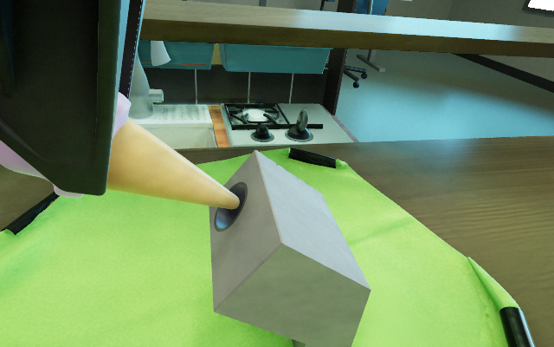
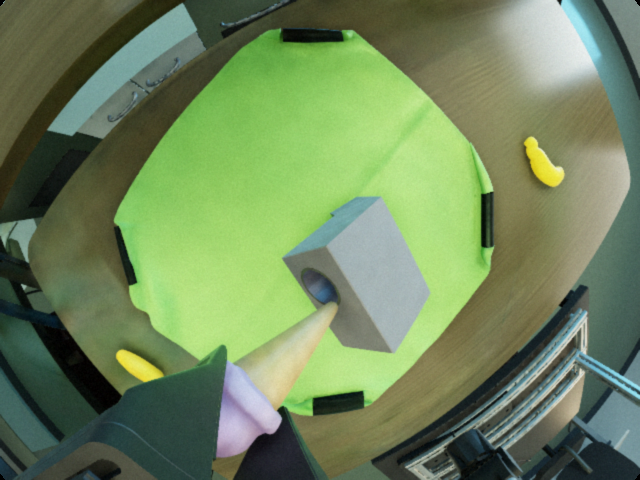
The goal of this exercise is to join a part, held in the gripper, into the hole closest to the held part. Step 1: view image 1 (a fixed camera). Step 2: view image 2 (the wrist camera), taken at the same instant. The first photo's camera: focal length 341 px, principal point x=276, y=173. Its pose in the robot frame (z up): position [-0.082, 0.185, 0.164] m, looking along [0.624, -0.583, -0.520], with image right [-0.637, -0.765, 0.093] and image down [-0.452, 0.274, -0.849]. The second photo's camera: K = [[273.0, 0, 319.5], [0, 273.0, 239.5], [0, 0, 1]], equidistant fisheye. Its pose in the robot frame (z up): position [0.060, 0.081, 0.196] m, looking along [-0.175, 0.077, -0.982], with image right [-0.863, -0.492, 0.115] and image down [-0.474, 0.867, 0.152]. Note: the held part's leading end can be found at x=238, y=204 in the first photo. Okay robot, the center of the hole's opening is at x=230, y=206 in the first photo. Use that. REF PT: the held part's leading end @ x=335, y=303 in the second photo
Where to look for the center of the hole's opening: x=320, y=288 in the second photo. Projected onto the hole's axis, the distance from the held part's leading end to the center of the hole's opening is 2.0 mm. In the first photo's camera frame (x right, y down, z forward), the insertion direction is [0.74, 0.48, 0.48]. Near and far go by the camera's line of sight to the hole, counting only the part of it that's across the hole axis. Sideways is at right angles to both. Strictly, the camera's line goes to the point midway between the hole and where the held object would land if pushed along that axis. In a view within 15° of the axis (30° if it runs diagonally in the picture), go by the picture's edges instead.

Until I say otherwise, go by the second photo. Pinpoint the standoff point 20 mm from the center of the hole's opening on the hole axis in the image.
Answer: x=293, y=313
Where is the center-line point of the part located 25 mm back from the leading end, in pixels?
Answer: x=301, y=339
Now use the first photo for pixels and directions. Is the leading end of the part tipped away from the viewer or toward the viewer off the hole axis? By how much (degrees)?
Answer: 1° toward
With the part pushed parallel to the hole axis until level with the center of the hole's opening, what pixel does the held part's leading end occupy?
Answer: x=242, y=206
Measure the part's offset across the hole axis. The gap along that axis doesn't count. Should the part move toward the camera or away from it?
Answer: away
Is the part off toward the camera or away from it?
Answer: toward
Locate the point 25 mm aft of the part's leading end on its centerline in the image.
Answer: x=186, y=182
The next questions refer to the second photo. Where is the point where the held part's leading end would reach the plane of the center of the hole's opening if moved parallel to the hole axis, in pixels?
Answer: x=338, y=300
